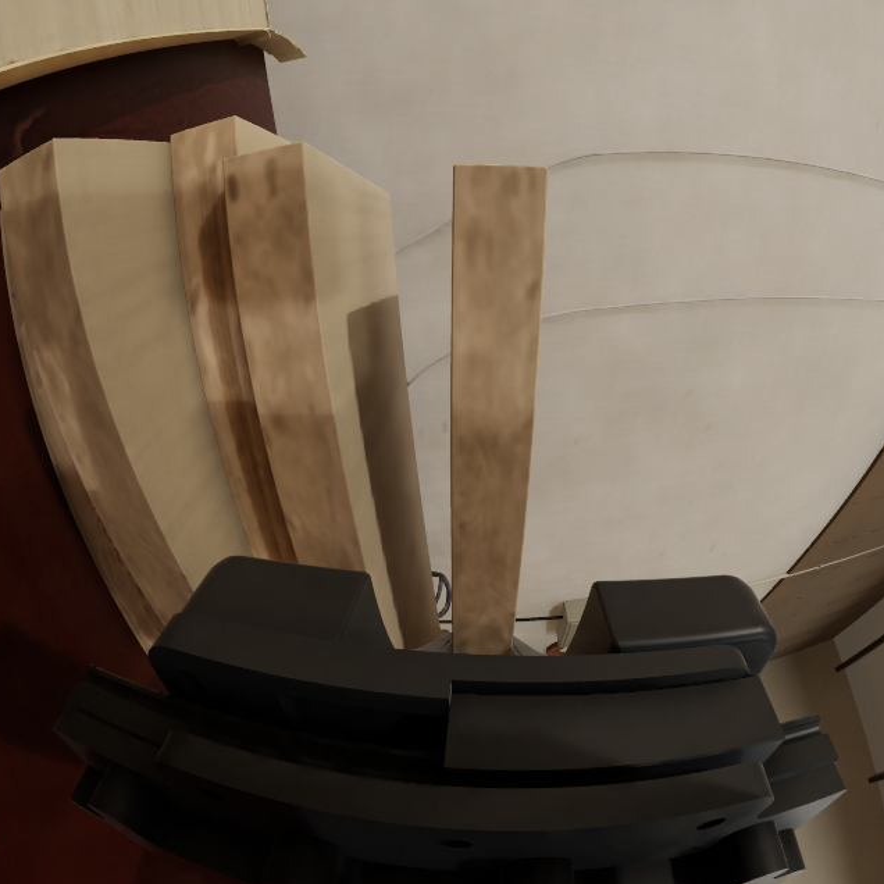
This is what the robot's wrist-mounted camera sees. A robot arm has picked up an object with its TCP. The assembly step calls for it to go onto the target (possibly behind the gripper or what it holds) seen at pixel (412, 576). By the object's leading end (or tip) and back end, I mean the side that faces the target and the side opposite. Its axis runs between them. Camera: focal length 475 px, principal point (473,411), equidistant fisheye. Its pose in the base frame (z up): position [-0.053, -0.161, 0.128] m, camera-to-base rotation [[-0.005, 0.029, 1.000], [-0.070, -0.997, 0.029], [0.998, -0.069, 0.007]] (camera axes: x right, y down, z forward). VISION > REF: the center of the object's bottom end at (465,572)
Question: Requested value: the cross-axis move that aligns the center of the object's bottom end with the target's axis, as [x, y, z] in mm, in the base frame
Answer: [-8.4, 2.2, 0.0]

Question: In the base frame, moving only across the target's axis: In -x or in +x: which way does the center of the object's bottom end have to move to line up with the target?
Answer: -x

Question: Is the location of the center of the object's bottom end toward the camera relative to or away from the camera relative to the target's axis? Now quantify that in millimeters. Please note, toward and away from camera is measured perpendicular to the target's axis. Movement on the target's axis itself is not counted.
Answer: Hard to tell from this view: probably between 5 mm away and 20 mm away. I'd look again from closer, or from another side.

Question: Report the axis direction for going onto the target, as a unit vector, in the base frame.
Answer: [0.00, 0.00, -1.00]

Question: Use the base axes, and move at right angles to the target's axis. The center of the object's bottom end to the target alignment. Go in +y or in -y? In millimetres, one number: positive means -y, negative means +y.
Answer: -2

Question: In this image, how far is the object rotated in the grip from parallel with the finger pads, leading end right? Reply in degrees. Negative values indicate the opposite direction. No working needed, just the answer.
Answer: -89

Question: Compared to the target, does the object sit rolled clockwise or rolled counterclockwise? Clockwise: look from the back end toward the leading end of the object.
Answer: Counterclockwise

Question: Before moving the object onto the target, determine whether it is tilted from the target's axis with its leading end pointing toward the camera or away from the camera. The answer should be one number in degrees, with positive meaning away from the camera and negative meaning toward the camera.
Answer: +1

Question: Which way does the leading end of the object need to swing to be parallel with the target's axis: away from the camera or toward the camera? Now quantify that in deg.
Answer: Toward, 1°
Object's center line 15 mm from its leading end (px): (503,574)
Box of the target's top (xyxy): [302, 138, 448, 837]
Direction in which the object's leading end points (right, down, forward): [-1.00, -0.04, 0.05]
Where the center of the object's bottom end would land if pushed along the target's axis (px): (415,575)
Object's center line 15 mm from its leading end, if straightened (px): (503,569)
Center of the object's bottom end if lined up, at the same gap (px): (465,573)
